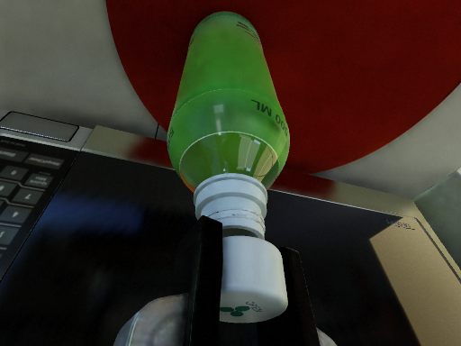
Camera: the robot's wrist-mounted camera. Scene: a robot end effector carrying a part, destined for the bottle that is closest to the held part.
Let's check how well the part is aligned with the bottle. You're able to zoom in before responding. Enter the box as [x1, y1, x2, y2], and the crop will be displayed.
[150, 180, 310, 340]
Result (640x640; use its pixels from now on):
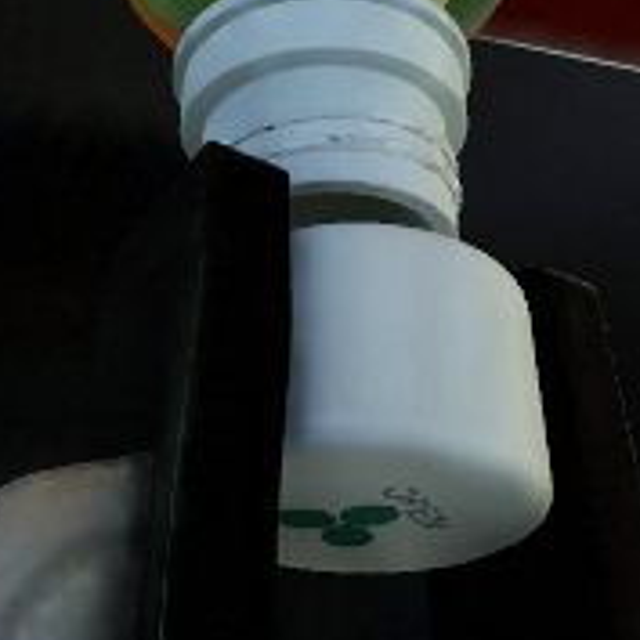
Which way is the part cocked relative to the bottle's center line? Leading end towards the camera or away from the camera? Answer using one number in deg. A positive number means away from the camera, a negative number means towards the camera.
4
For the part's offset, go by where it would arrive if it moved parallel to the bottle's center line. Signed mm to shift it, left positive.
2.6 mm
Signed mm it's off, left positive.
-2.6 mm
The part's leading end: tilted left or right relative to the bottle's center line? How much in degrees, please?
3 degrees right
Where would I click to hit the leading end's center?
(358, 308)
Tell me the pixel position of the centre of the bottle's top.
(328, 251)
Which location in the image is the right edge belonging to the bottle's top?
(459, 245)
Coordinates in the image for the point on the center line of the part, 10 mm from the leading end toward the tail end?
(359, 420)
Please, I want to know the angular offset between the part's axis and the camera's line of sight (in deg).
62
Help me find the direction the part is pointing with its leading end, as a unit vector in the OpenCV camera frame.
[0.02, -0.67, 0.74]
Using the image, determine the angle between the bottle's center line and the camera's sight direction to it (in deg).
62
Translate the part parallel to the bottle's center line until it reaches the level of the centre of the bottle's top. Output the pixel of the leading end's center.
(355, 248)
